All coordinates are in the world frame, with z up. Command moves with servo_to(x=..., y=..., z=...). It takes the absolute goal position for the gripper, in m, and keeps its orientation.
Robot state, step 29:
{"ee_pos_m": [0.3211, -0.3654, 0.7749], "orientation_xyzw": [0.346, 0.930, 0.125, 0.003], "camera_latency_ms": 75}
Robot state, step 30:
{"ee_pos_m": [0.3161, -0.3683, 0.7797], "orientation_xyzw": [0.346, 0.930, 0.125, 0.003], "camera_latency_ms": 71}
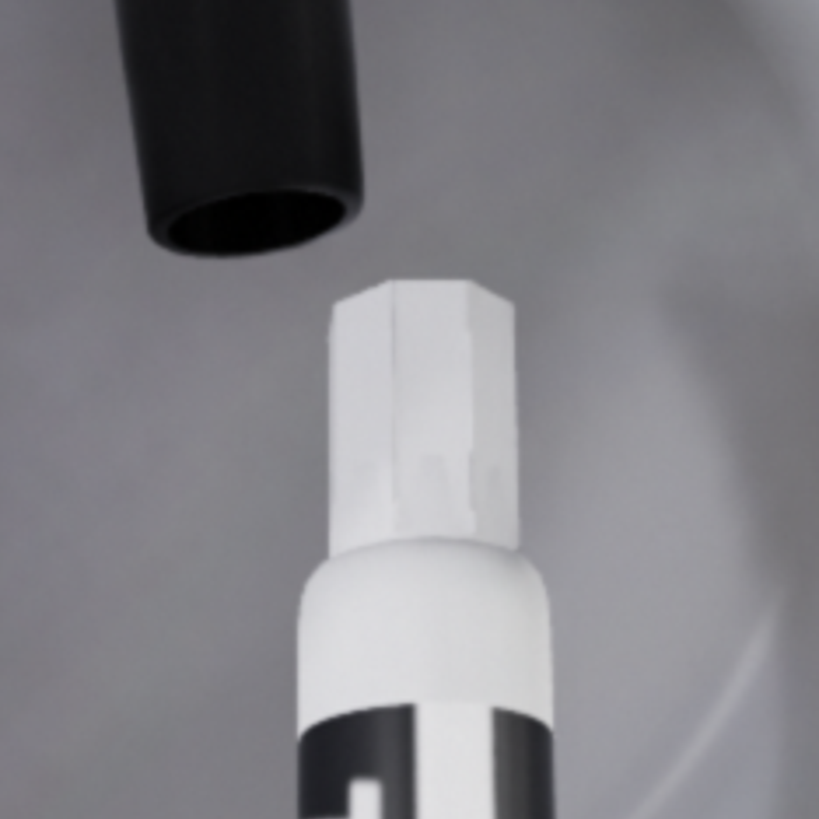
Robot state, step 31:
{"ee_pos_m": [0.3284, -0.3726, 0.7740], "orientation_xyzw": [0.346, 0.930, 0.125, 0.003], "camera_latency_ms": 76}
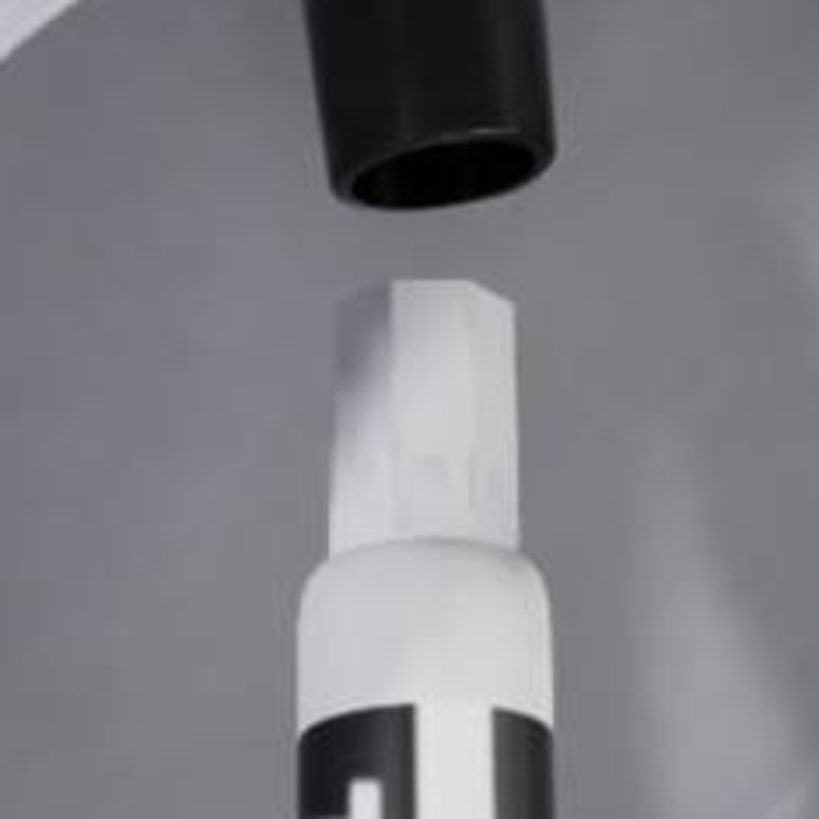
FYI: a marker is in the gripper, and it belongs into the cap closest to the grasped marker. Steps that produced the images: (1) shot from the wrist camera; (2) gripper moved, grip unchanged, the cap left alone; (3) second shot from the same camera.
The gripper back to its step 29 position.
servo_to(x=0.3211, y=-0.3654, z=0.7749)
